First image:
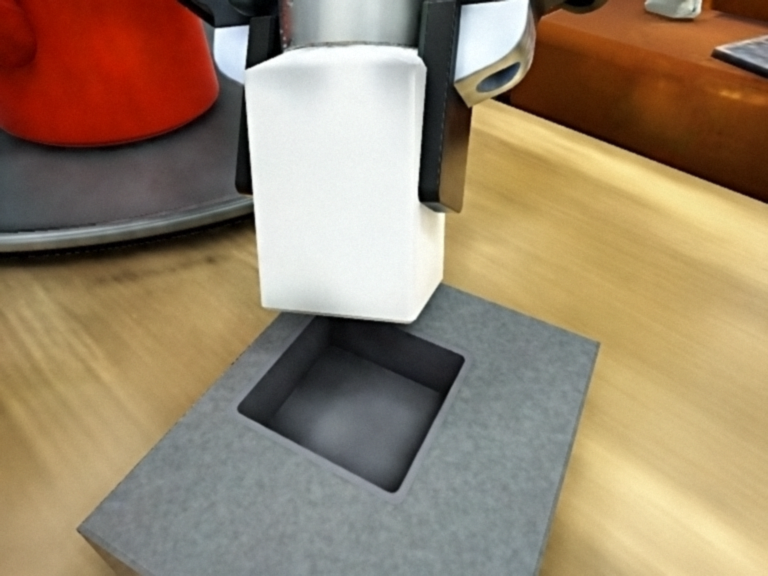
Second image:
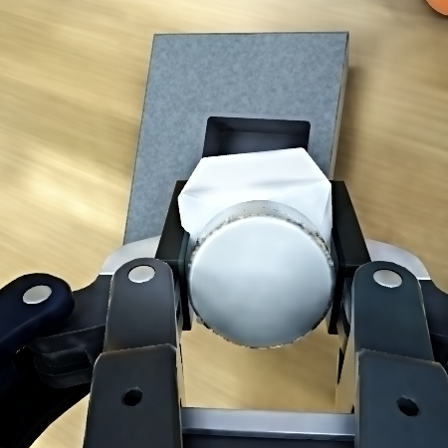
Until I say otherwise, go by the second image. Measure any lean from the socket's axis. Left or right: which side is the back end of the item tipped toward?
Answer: Right
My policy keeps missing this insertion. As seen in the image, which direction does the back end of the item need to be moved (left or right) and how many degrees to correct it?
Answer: Left, 11 degrees
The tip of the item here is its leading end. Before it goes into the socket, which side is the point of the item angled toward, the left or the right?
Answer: It's angled toward the left.
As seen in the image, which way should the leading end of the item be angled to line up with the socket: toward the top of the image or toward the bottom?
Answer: bottom
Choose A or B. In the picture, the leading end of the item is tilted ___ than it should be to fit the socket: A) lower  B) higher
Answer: B
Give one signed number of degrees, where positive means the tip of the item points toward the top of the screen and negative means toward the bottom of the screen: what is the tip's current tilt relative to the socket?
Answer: 24
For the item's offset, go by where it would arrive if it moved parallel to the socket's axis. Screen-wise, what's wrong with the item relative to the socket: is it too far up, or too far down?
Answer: It's too far down on the screen.
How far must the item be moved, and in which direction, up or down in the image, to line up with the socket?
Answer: 15 mm up
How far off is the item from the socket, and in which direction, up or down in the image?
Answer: 15 mm down
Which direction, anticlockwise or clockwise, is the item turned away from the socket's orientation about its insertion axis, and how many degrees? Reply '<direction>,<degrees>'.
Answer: anticlockwise,11
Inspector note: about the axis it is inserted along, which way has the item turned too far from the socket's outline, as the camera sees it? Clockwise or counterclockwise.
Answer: counterclockwise
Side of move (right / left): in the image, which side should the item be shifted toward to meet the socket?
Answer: Left
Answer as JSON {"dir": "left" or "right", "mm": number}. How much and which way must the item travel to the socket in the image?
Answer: {"dir": "left", "mm": 5}
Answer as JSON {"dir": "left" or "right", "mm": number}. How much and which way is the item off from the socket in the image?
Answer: {"dir": "right", "mm": 5}
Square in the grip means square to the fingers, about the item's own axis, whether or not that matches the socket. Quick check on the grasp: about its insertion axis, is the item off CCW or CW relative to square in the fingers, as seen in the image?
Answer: CCW
